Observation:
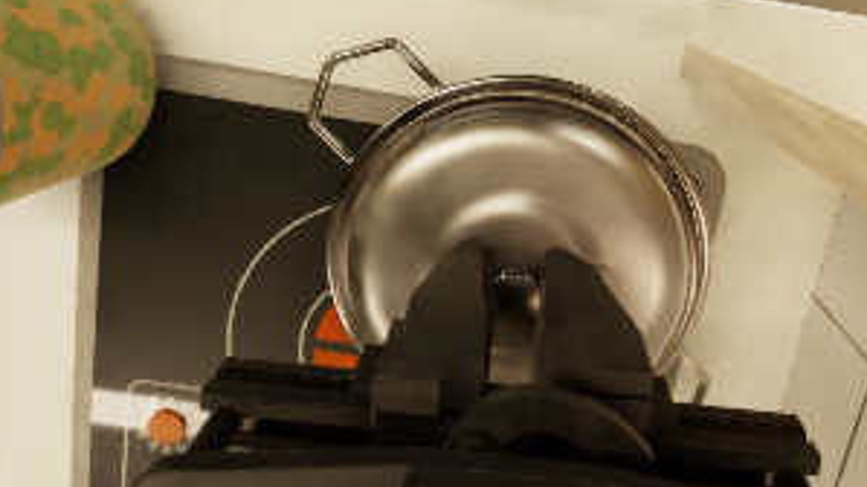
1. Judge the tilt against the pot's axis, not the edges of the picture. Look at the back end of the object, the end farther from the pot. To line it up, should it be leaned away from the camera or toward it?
Away

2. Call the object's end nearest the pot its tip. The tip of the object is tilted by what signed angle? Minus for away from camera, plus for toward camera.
-4°

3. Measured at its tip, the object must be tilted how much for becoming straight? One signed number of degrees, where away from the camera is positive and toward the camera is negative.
-4°

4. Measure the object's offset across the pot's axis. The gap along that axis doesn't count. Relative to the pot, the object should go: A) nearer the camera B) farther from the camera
B

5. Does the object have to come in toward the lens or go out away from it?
out
